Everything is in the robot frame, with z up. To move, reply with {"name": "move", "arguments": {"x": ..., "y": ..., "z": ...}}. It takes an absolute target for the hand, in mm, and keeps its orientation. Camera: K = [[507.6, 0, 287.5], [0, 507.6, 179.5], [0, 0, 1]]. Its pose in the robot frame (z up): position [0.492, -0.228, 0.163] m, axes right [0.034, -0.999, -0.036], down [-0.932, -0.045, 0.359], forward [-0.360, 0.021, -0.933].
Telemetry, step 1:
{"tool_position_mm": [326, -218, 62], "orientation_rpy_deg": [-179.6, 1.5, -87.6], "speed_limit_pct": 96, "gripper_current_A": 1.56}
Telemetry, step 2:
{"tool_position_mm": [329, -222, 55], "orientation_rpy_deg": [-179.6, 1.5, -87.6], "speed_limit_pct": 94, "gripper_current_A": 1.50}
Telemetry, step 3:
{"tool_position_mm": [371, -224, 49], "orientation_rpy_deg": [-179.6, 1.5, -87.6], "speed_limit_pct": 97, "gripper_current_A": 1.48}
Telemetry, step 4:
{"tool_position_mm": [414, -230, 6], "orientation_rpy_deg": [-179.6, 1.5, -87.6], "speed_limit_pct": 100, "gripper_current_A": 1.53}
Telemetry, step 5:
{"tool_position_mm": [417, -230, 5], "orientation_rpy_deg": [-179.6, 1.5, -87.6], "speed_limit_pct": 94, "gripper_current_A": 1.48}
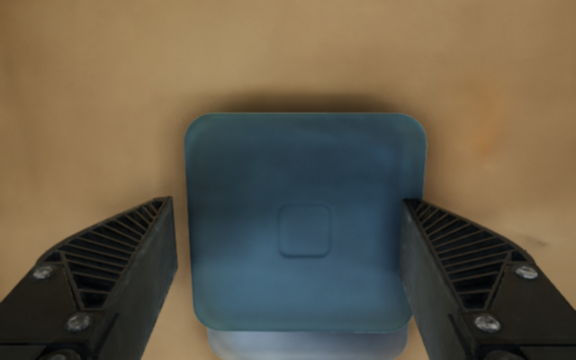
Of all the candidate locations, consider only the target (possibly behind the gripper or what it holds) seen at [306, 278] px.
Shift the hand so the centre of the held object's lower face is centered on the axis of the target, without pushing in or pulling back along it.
{"name": "move", "arguments": {"x": 394, "y": -232, "z": 5}}

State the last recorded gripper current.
1.48 A

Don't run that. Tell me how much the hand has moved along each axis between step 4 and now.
[3, 0, -1]
